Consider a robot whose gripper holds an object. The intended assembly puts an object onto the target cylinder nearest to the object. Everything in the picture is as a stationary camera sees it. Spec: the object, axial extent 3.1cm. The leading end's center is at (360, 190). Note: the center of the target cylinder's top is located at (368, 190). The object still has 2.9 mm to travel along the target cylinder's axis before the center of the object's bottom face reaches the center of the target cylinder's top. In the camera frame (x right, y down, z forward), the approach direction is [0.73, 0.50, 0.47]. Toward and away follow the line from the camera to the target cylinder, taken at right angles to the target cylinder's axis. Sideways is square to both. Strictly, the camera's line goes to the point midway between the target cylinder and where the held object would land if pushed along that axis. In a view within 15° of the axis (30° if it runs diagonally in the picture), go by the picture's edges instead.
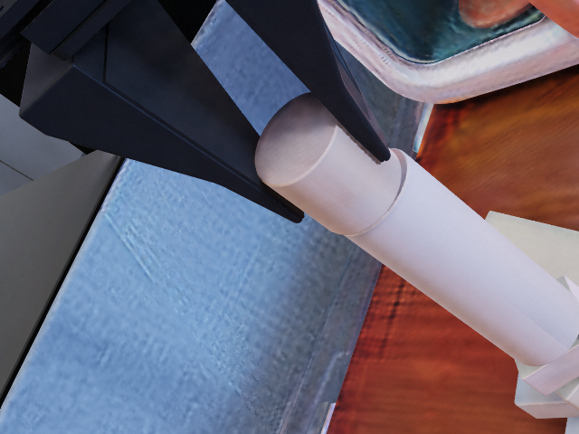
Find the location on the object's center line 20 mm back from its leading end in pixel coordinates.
(318, 157)
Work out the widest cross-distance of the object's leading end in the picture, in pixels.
101 px
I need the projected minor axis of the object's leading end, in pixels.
68 px
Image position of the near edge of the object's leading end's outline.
(388, 212)
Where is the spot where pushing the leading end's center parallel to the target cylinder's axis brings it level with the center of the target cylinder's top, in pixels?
(367, 195)
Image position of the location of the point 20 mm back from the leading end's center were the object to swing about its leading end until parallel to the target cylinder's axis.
(311, 153)
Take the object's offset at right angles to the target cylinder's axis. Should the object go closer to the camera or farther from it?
Farther
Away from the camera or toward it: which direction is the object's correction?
Away from the camera.
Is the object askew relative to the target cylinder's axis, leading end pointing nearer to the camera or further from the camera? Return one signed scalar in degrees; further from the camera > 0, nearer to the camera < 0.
11.3
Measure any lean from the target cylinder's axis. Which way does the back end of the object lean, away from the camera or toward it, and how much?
Toward the camera, 11.3 degrees.
